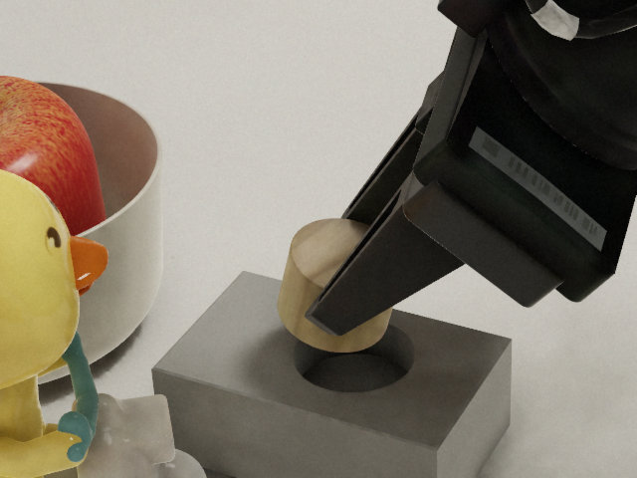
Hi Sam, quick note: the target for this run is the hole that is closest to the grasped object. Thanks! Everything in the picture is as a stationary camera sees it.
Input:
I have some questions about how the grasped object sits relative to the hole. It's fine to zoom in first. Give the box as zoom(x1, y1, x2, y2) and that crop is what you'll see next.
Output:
zoom(210, 180, 470, 440)
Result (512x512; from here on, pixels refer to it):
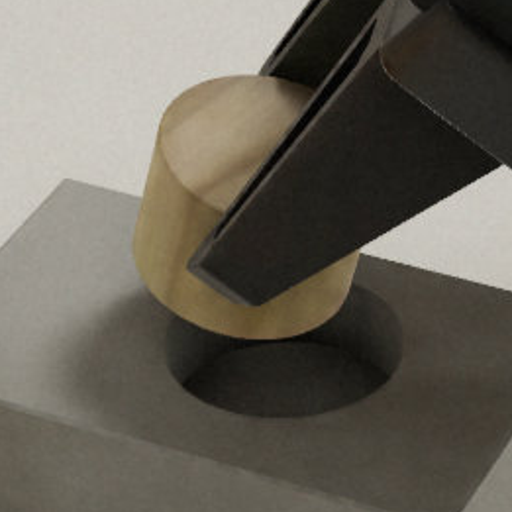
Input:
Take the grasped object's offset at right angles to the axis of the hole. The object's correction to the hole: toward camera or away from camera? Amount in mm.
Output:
Toward camera, 3.6 mm.
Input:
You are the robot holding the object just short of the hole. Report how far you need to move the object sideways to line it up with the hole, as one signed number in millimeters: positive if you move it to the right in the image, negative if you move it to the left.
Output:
+5.5 mm
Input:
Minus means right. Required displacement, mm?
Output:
-5.5 mm
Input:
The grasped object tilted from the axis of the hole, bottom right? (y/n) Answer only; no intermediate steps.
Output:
No
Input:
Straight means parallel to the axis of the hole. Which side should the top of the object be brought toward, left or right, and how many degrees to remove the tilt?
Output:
Left, 13°
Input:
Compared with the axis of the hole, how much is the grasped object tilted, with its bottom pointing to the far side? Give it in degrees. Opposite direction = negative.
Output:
8
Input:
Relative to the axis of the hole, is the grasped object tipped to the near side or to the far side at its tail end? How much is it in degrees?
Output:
8 degrees to the near side
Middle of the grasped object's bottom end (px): (241, 261)
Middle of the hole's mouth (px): (284, 342)
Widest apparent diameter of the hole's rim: 241 px
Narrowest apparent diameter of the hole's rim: 145 px
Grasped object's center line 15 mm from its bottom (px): (261, 183)
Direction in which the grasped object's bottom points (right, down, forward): [-0.19, 0.74, 0.64]
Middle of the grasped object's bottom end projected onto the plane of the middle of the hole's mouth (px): (244, 329)
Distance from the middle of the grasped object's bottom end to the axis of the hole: 6.6 mm
